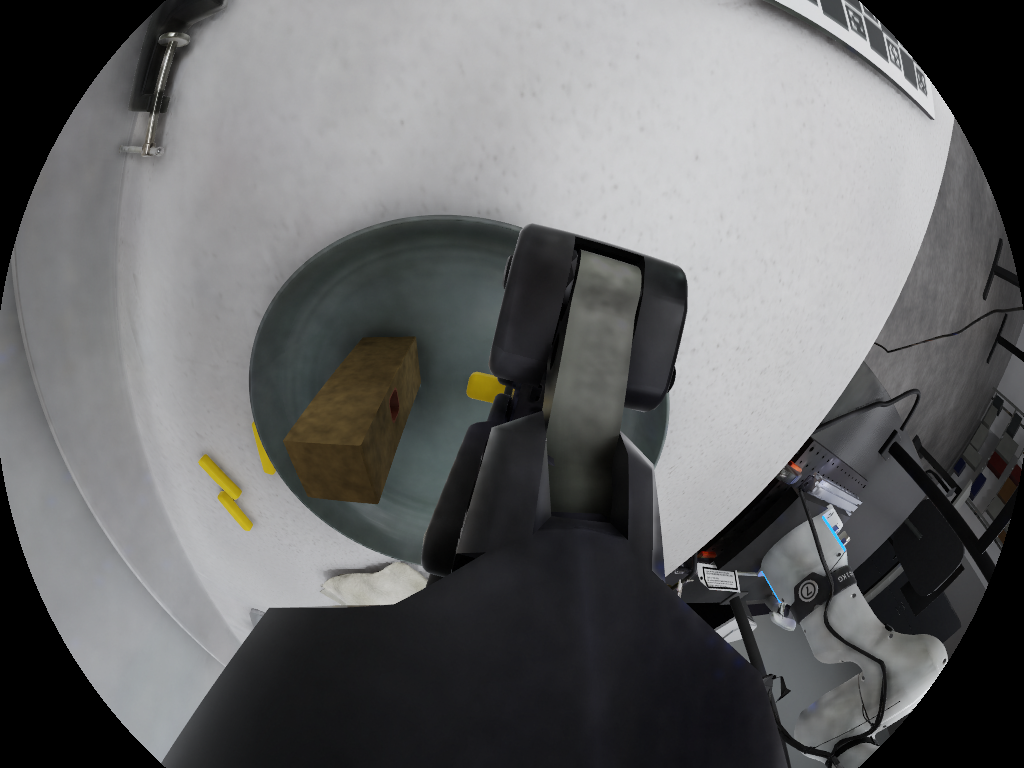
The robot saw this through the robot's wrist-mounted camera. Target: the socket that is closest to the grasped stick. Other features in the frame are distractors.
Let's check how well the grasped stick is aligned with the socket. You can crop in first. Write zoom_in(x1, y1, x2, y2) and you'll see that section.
zoom_in(360, 270, 540, 450)
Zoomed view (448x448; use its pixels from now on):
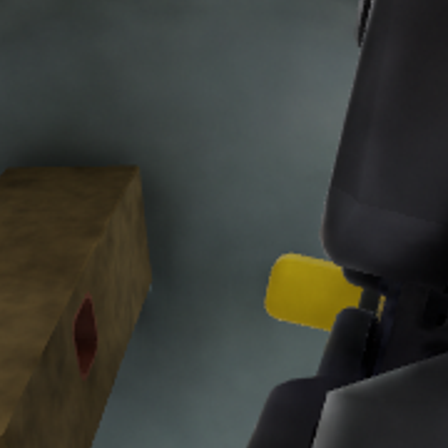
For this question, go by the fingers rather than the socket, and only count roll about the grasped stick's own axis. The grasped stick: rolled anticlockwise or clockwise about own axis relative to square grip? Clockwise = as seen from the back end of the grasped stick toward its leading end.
clockwise
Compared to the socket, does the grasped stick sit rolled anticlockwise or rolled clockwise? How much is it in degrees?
clockwise, 19.2 degrees
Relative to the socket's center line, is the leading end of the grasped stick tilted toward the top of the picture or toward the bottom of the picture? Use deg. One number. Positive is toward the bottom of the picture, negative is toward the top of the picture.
-12.6
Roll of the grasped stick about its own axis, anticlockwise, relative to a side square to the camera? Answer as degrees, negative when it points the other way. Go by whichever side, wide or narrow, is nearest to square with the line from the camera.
+11.9
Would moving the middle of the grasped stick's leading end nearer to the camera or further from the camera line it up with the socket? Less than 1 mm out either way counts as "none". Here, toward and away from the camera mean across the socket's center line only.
nearer
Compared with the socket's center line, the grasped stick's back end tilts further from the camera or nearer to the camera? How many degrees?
further, 0.9 degrees
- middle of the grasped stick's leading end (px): [269, 282]
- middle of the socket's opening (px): [86, 336]
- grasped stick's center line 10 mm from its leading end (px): [325, 294]
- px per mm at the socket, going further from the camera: 1.6
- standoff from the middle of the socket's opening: 33 mm
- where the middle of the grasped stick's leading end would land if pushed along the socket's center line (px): [91, 281]
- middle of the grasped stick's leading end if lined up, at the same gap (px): [268, 338]
